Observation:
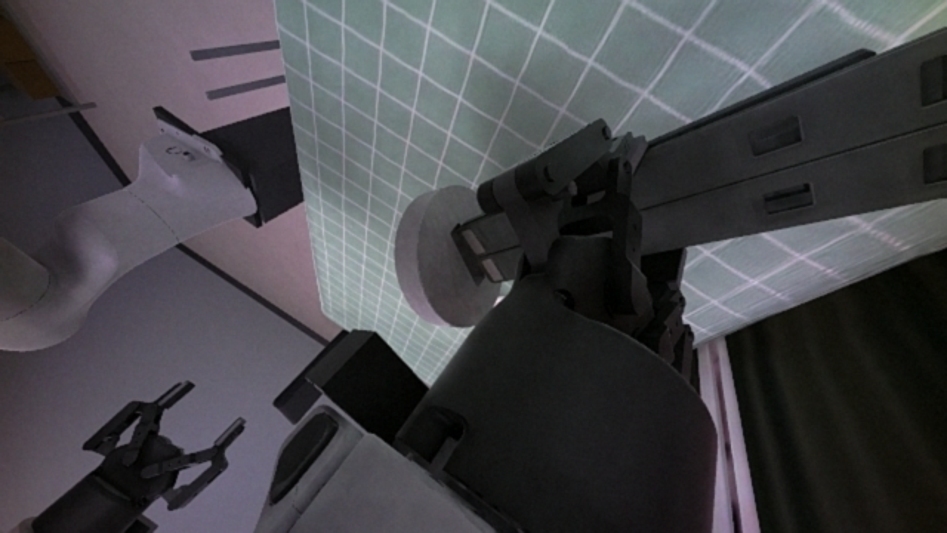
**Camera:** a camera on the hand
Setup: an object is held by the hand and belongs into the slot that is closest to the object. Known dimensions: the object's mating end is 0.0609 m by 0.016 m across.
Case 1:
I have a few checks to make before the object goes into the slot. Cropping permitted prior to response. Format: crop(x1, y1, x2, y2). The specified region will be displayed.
crop(300, 10, 780, 490)
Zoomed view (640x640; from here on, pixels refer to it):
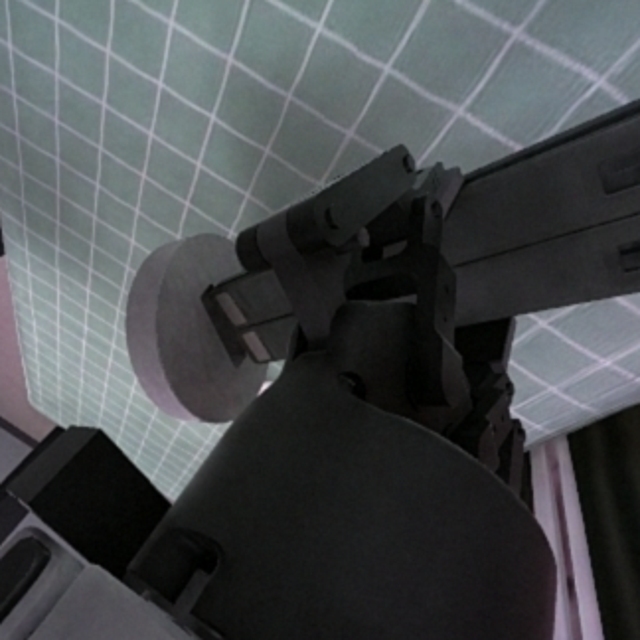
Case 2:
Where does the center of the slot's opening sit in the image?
(224, 328)
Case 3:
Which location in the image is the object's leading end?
(236, 324)
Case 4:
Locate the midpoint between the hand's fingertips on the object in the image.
(461, 256)
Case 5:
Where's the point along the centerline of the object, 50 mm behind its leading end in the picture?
(296, 306)
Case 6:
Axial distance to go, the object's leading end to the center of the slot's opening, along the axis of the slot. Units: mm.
10.5 mm
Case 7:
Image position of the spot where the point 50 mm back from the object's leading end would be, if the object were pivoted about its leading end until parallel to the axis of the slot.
(305, 319)
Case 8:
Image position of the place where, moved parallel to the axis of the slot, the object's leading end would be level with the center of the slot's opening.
(224, 326)
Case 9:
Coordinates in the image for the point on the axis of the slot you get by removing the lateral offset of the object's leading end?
(237, 327)
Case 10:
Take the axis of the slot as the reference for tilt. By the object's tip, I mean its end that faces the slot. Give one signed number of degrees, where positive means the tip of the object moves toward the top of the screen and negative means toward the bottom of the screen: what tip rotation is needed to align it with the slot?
9
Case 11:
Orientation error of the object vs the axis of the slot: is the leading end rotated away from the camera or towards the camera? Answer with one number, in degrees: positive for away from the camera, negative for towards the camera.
+9
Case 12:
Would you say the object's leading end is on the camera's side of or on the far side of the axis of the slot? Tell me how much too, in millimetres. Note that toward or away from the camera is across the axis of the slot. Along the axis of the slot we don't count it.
Can't tell exactly from this view: probably between 4.0 mm to the camera's side and 6.0 mm to the far side. A closer look or another angle would help.
